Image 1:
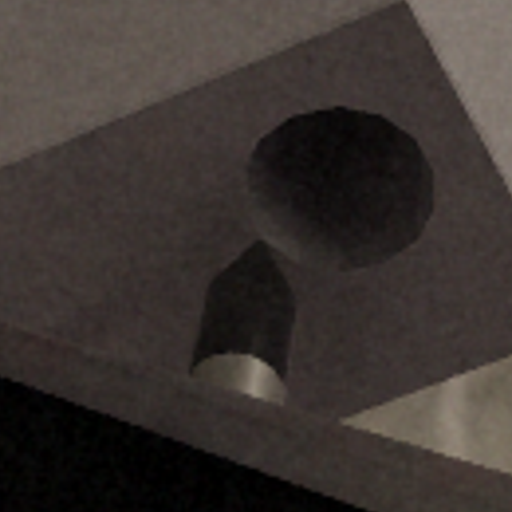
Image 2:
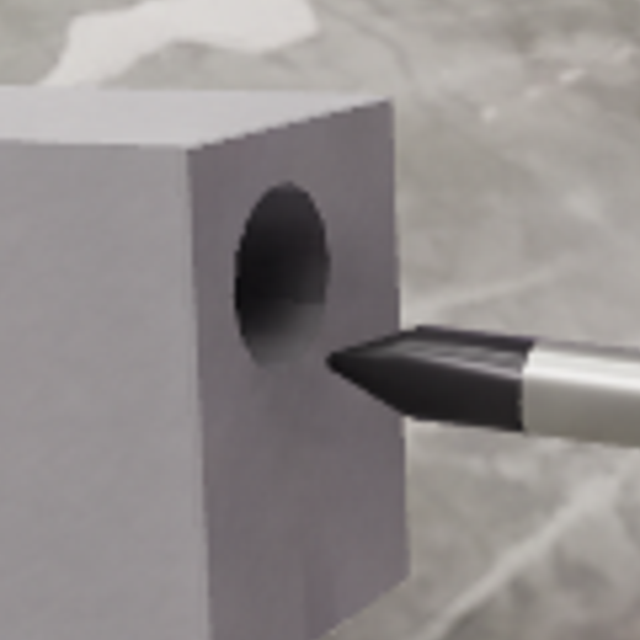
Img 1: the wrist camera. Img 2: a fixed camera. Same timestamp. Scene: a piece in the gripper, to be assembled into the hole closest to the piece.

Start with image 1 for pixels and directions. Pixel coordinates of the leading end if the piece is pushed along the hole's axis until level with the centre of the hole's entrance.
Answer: (263, 216)
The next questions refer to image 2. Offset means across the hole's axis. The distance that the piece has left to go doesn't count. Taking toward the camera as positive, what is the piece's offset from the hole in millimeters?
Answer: -0.9 mm
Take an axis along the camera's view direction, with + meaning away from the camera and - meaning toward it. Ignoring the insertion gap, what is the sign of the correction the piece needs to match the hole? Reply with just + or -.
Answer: -
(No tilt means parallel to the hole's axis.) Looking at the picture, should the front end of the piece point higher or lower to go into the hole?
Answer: lower
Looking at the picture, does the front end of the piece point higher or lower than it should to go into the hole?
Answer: higher
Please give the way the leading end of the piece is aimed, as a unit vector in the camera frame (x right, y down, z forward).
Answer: [-0.95, -0.08, 0.30]
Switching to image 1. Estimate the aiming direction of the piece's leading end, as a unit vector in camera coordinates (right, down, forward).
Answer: [0.10, -0.75, 0.65]
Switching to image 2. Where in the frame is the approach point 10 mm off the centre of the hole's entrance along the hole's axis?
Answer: (425, 286)
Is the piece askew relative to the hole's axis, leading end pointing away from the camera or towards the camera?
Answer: Towards
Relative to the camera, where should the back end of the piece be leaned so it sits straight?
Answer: Toward the camera
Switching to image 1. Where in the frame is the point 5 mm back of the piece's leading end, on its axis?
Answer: (251, 296)
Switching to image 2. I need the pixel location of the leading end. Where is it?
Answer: (330, 361)
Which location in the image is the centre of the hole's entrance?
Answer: (283, 278)
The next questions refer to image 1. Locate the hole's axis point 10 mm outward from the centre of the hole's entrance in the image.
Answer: (329, 283)
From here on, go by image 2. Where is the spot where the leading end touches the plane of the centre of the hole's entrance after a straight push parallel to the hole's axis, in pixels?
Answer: (284, 358)
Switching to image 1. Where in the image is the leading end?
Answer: (260, 246)
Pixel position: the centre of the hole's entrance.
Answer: (338, 190)
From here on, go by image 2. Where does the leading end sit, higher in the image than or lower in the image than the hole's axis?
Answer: Lower
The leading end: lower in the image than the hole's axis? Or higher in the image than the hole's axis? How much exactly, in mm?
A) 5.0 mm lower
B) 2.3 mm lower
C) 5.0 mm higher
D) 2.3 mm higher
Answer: A
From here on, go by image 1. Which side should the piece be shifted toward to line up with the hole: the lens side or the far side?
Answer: the lens side
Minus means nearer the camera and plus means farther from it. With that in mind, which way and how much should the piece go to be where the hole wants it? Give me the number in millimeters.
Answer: -2.5 mm
